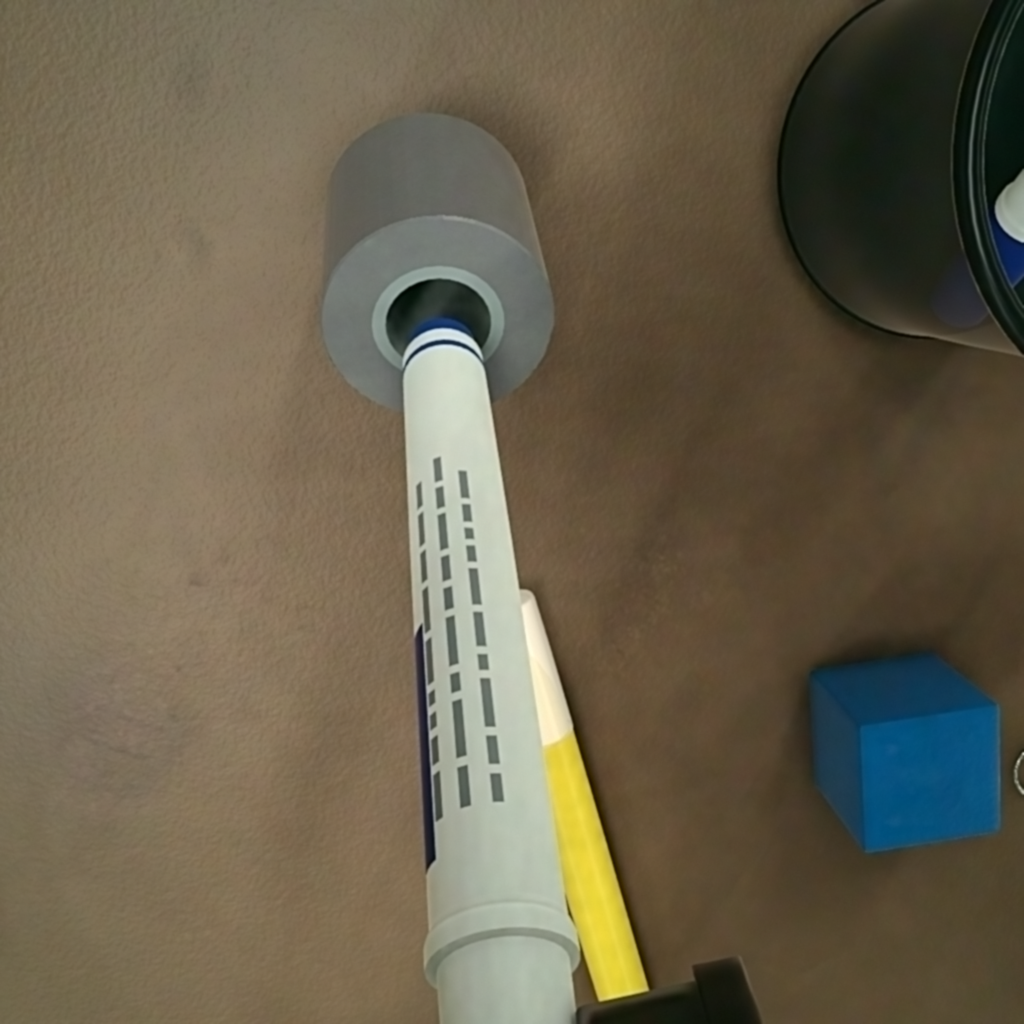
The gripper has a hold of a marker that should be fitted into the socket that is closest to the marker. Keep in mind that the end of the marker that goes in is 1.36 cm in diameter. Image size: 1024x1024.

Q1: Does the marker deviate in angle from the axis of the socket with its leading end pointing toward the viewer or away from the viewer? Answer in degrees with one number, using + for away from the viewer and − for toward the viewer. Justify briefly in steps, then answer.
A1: Leading end at (441, 345)
50 mm back along its center line: (461, 548)
If it were straight, that would be at (462, 552)
The difference has a component of 4.0 px toward the viewer
At about 5.17 px/mm, that's 4.0 / 5.17 = 0.8 mm
Its back end leans asin(0.8 / 50) = 1° that way, so its leading end points away from the viewer
Answer: 1
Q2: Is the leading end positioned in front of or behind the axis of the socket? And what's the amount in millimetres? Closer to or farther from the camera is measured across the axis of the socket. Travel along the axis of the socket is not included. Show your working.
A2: Leading end at (441, 345), socket at (438, 325)
Gap along the axis ≈ 2.6 mm
Pushed straight in, it lands at (440, 337)
Its miss has a component of 12.4 px away from the viewer
Scale that way ≈ 4.93 px/mm
Offset = 12.4 / 4.93 = 2.5 mm
Answer: Behind, 2.5 mm
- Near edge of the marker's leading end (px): (438, 316)
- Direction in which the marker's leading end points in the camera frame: [-0.10, -0.67, 0.74]
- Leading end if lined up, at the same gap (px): (439, 333)
